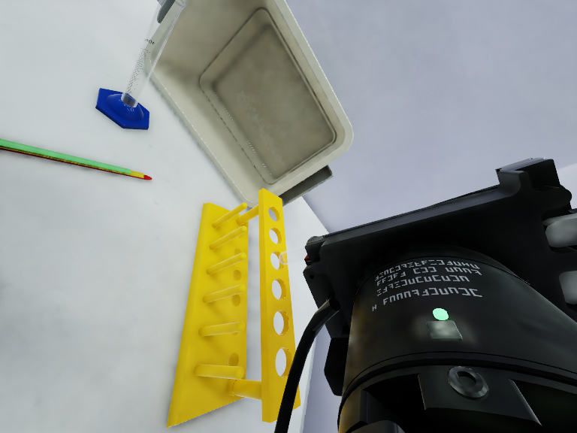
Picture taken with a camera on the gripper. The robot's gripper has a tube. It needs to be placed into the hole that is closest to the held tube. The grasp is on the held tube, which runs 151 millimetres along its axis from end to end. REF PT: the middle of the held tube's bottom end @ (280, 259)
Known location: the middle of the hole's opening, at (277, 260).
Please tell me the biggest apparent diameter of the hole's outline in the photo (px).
19 px
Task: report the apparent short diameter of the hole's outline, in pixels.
12 px
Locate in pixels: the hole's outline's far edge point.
(283, 258)
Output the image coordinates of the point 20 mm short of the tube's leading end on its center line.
(294, 255)
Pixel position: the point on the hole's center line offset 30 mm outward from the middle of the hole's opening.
(297, 252)
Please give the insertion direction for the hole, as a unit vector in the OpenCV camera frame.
[-0.75, 0.39, 0.53]
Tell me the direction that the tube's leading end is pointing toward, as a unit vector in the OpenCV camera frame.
[-0.83, 0.31, 0.47]
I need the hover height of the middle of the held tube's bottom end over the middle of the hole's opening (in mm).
3.8 mm
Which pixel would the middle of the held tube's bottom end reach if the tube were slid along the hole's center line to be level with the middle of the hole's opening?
(277, 260)
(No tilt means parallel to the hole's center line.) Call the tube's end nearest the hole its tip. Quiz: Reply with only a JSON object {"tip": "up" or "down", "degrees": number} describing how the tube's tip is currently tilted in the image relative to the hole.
{"tip": "up", "degrees": 5}
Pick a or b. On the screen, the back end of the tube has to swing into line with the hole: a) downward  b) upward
b
